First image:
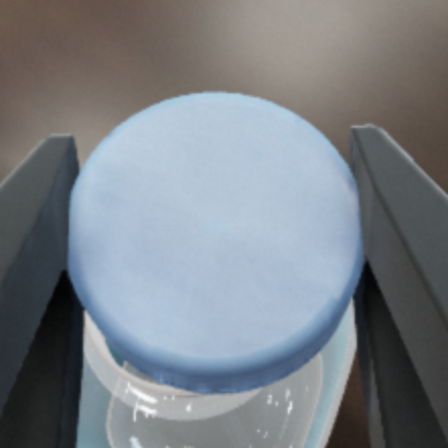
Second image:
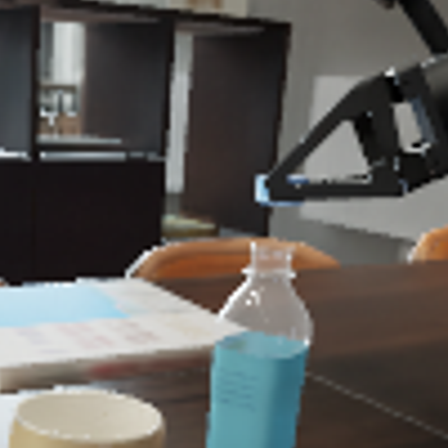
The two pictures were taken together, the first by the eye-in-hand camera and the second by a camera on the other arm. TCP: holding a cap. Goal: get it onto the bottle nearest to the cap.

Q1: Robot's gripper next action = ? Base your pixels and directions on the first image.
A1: Shift the cap 7 mm to the left and 1 mm toward the top of the picture. Then guide it straight on.
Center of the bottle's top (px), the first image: (176, 296)
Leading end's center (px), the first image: (218, 262)
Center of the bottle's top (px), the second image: (272, 246)
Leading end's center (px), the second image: (280, 202)
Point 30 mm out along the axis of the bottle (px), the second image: (277, 198)
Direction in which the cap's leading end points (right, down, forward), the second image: [-0.04, 0.94, 0.34]
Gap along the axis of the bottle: 27 mm
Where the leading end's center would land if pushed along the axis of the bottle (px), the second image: (275, 245)
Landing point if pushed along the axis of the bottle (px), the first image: (225, 306)
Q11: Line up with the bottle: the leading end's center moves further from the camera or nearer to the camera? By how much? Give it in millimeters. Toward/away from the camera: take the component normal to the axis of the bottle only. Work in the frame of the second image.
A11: 6 mm nearer
